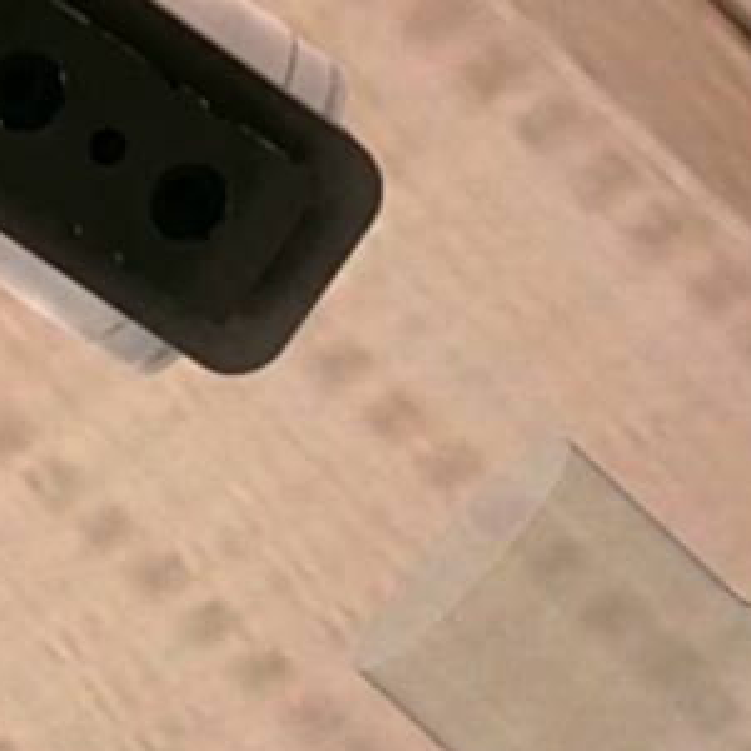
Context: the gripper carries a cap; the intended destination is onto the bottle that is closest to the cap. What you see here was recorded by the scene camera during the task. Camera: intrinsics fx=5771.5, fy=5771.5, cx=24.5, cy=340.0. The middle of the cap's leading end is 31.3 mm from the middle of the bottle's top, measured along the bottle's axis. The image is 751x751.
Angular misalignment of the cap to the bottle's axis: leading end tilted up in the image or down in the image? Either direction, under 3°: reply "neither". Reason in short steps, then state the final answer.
Leading end at [240, 221]
10 mm back along its center line: [143, 156]
If it were straight, that would be at [152, 141]
The difference has a component of 18.3 px down in the image
At about 12.02 px/mm, that's 18.3 / 12.02 = 1.5 mm
Its tail end leans asin(1.5 / 10) = 9° that way, so its leading end points up in the image
Answer: up

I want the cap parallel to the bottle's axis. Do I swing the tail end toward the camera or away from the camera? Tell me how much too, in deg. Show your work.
If it were straight, the cap would be seen about 83° from end-on
It's seen about 77° from end-on
Its tail end leans 83 - 77 = 6° toward the camera, so its leading end points away from the camera
Answer: 6° away

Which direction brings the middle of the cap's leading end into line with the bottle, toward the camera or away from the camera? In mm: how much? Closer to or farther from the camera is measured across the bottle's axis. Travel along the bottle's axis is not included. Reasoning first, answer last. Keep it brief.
Leading end at [240, 221], bottle at [460, 553]
Gap along the axis ≈ 31.3 mm
Pushed straight on, it lands at [511, 472]
Its miss has a component of 18.1 px away from the camera
Scale that way ≈ 2.3 px/mm
Offset = 18.1 / 2.3 = 7.9 mm
Answer: 7.9 mm toward

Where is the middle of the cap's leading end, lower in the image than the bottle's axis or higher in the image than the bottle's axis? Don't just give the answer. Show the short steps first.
Leading end at [240, 221], bottle at [460, 553]
Gap along the axis ≈ 31.3 mm
Pushed straight on, it lands at [511, 472]
Its miss has a component of 94.2 px up in the image
Scale that way ≈ 11.98 px/mm
Offset = 94.2 / 11.98 = 7.9 mm
Answer: higher
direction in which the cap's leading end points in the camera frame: [0.82, 0.54, 0.21]
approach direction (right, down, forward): [0.73, 0.67, 0.11]
